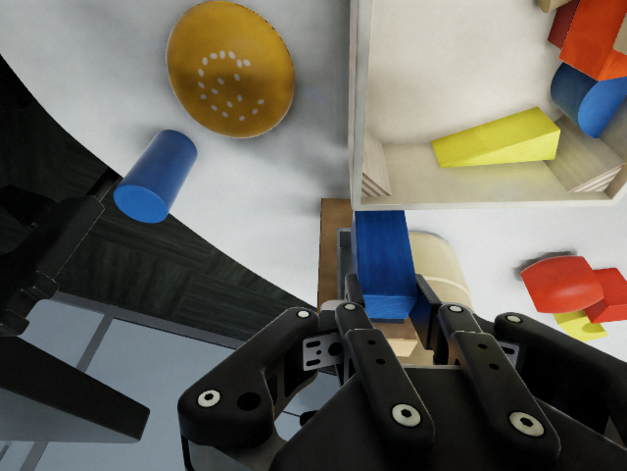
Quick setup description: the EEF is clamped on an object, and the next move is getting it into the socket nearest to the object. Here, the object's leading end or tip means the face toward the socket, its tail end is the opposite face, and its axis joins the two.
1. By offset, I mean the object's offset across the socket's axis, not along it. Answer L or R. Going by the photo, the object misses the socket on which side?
R

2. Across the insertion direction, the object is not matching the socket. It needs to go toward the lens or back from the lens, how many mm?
Back from the lens, 2 mm.

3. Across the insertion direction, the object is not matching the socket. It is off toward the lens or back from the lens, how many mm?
Toward the lens, 2 mm.

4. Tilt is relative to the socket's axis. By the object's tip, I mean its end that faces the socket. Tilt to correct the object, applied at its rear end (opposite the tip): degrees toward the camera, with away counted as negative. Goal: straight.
-6.9°
